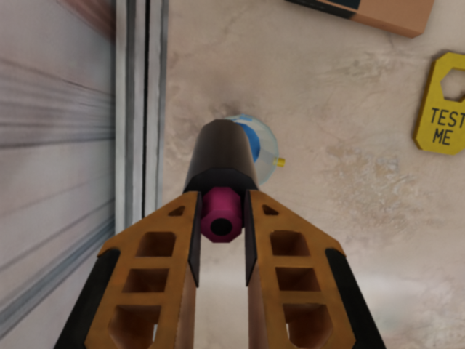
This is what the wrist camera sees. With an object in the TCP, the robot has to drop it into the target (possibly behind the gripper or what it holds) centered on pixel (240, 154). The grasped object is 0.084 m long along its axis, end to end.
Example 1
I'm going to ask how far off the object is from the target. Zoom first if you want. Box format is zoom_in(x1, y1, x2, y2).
zoom_in(100, 40, 330, 270)
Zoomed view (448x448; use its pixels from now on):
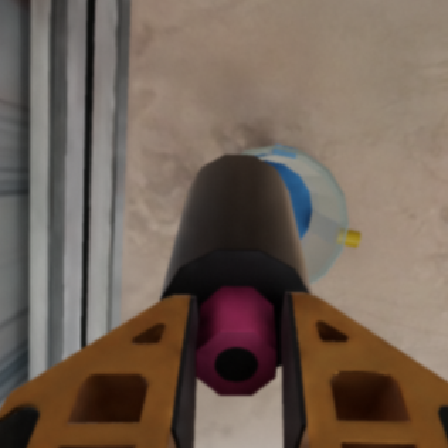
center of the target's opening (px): [274, 223]
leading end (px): [238, 203]
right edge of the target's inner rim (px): [341, 223]
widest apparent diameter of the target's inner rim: 134 px
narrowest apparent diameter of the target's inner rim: 130 px
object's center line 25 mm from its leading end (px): [238, 234]
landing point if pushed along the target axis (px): [238, 201]
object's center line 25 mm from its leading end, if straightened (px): [238, 207]

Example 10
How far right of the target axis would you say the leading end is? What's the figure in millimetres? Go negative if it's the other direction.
-12.2

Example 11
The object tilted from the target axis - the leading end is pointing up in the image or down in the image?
up

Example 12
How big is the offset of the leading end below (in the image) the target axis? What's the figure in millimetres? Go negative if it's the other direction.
-7.5

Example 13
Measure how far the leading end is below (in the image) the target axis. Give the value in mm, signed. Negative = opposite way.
-7.5
